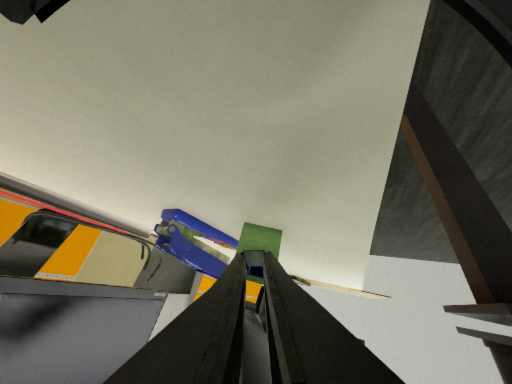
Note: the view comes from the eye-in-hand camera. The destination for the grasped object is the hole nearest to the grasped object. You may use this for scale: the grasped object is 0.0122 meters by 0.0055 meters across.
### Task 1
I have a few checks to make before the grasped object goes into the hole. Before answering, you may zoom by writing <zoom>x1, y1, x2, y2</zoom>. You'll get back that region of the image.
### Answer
<zoom>190, 220, 290, 320</zoom>
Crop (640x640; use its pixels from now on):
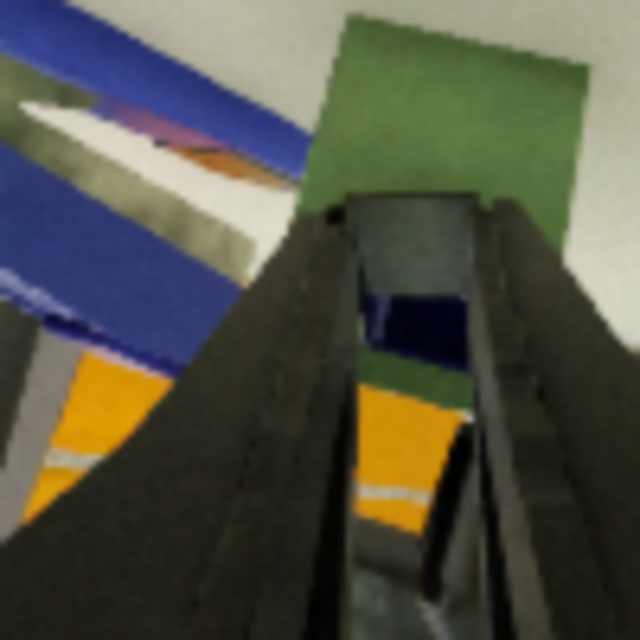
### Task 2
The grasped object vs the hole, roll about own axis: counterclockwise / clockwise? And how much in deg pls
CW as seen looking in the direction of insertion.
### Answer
13 degrees counterclockwise
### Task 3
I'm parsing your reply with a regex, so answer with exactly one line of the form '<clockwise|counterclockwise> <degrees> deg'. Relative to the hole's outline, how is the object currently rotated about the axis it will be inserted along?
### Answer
counterclockwise 13 deg
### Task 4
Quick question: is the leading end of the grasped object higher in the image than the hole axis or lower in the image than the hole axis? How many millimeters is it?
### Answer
0 mm
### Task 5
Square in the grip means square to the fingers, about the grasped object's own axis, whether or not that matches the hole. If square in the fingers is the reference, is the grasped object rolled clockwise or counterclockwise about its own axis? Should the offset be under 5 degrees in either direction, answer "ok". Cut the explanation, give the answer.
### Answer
ok
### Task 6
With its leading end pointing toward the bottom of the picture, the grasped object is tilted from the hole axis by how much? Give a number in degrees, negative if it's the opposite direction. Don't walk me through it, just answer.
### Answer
9
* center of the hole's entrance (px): (440, 317)
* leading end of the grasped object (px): (416, 316)
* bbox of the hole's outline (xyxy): [370, 264, 509, 374]
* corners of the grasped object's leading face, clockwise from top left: (365, 291), (469, 291), (470, 343), (363, 343)
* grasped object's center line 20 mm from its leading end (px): (413, 267)
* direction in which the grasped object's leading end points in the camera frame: [0.01, 0.64, 0.77]
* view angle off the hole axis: 4 degrees
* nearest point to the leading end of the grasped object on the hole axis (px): (441, 313)
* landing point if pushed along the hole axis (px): (417, 320)
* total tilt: 9 degrees
